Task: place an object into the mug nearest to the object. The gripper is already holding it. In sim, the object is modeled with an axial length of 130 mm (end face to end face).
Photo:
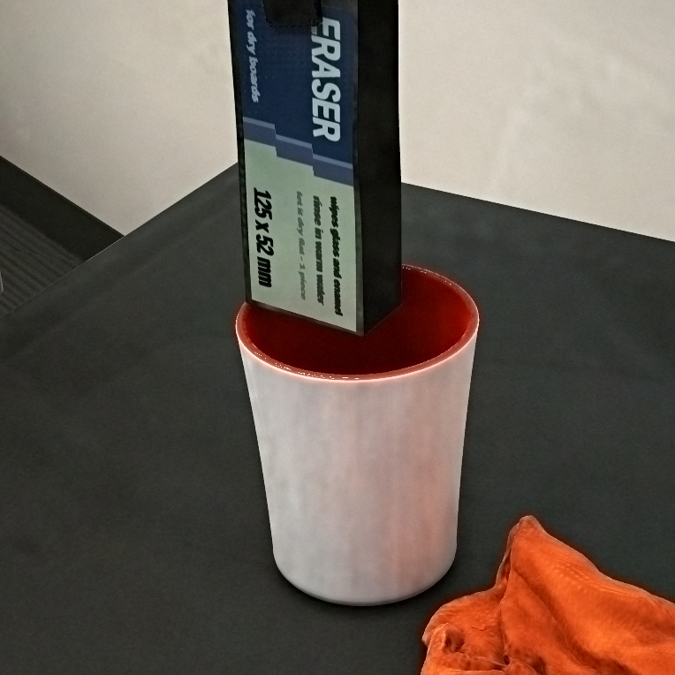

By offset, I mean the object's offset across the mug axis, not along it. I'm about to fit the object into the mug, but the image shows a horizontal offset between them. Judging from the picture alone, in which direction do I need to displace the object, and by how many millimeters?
Right, 12.5 mm.

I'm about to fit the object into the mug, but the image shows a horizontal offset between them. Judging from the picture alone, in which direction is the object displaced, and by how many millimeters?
Left, 12.5 mm.

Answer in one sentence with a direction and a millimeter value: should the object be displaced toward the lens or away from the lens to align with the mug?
It should be displaced 4.5 mm toward the lens.

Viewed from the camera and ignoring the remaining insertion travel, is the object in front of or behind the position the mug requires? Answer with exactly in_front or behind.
behind

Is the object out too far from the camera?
Yes
